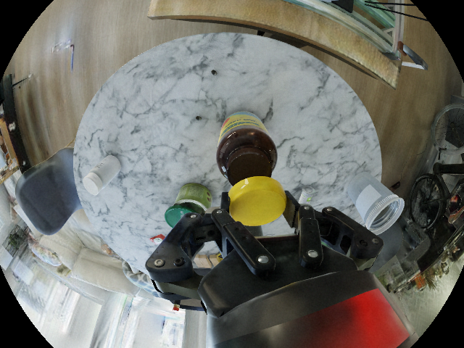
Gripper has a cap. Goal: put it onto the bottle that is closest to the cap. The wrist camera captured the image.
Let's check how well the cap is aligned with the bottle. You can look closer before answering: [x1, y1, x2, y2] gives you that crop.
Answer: [200, 150, 310, 260]
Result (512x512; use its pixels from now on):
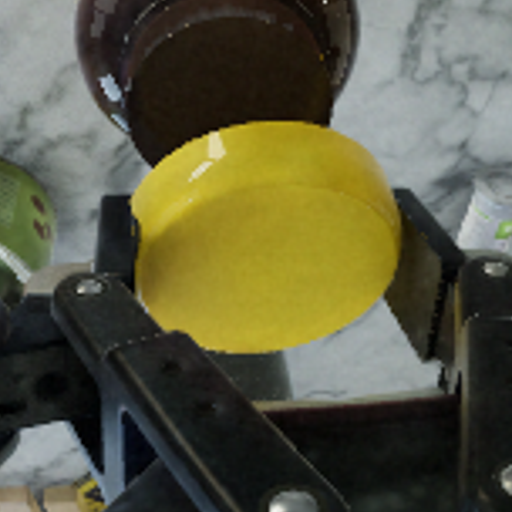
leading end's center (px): [259, 224]
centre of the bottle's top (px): [230, 112]
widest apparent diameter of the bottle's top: 210 px
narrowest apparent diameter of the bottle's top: 177 px
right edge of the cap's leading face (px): [390, 200]
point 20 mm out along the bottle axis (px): [238, 161]
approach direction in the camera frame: [0.00, -0.52, 0.85]
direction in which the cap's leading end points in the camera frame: [-0.03, -0.62, 0.78]
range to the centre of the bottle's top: 18.6 cm
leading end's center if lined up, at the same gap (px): [243, 191]
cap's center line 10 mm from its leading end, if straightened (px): [265, 256]
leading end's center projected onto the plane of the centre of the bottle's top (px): [245, 143]
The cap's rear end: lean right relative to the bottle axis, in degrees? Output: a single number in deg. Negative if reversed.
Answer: 0.8
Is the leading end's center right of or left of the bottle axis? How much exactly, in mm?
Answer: right, 2.3 mm
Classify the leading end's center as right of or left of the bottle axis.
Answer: right
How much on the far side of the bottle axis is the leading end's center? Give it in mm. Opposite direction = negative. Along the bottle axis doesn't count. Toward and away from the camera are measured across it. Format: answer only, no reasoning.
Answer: 9.5
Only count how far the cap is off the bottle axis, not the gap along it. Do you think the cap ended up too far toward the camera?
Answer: No
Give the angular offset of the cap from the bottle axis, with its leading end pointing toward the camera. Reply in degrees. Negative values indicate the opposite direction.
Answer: 7.4
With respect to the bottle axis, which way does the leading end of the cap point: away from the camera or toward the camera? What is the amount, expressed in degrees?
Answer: toward, 7.4 degrees
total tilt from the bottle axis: 7.5 degrees
